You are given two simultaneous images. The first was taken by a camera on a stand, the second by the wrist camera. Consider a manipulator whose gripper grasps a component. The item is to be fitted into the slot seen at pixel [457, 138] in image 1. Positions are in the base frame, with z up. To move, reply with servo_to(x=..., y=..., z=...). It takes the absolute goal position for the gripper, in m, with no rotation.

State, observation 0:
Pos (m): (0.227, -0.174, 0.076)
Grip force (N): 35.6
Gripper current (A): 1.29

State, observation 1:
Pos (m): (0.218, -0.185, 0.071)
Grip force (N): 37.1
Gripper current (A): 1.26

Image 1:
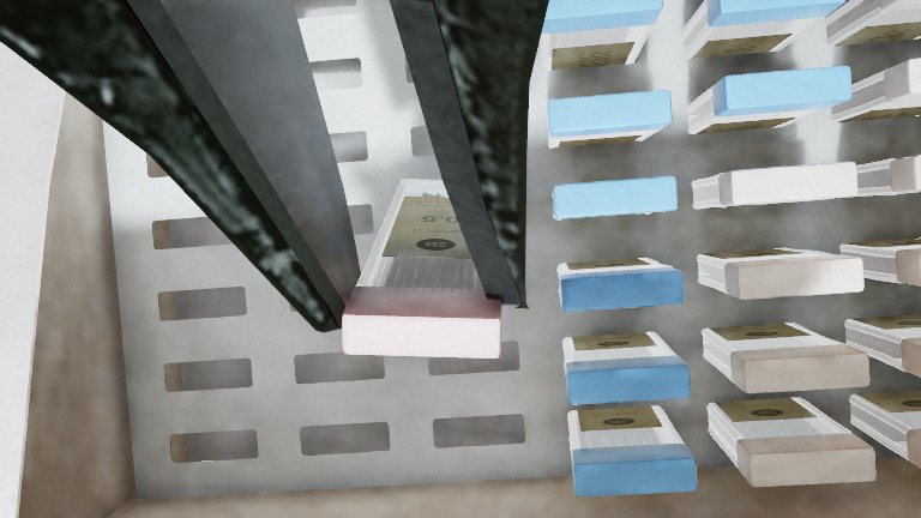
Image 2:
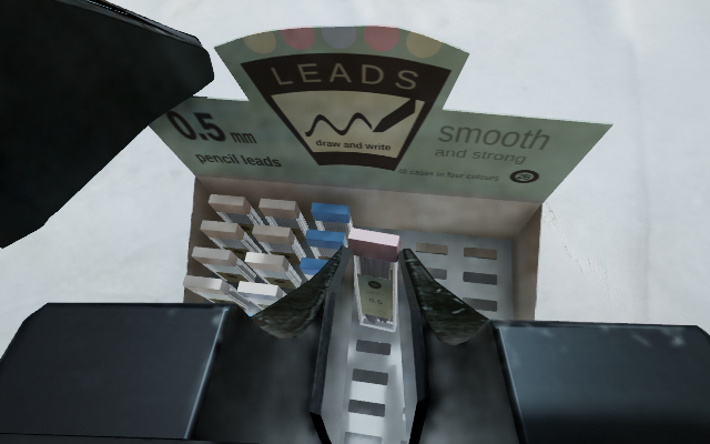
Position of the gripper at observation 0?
(0.227, -0.174, 0.076)
